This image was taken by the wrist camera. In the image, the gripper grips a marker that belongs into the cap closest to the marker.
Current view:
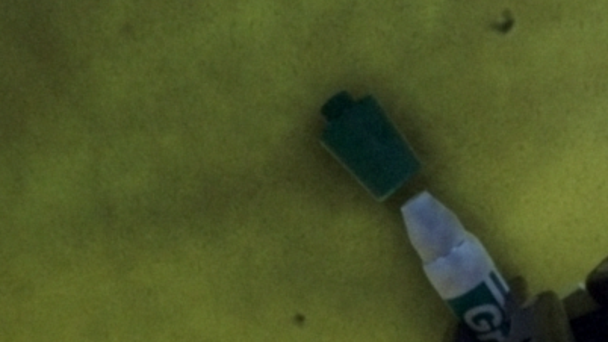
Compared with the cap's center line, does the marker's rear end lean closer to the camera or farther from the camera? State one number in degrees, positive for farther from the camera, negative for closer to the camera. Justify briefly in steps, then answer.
Leading end at (412, 198)
30 mm back along its center line: (471, 285)
If it were straight, that would be at (481, 280)
The difference has a component of 1.9 px farther from the camera
At about 0.92 px/mm, that's 1.9 / 0.92 = 2.1 mm
Its rear end leans asin(2.1 / 30) = 4° that way, so its leading end points closer to the camera
Answer: 4
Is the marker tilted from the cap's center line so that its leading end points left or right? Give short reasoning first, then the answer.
Leading end at (412, 198)
30 mm back along its center line: (471, 285)
If it were straight, that would be at (481, 280)
The difference has a component of 11.1 px left
At about 3.5 px/mm, that's 11.1 / 3.5 = 3.2 mm
Its rear end leans asin(3.2 / 30) = 6° that way, so its leading end points right
Answer: Right
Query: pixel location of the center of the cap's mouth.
(402, 184)
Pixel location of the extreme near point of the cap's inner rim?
(402, 184)
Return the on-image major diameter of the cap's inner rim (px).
53 px
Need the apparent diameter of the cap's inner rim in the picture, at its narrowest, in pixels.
1 px
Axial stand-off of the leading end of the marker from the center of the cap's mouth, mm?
4.7 mm
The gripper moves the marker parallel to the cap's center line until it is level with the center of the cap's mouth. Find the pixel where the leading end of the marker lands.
(401, 185)
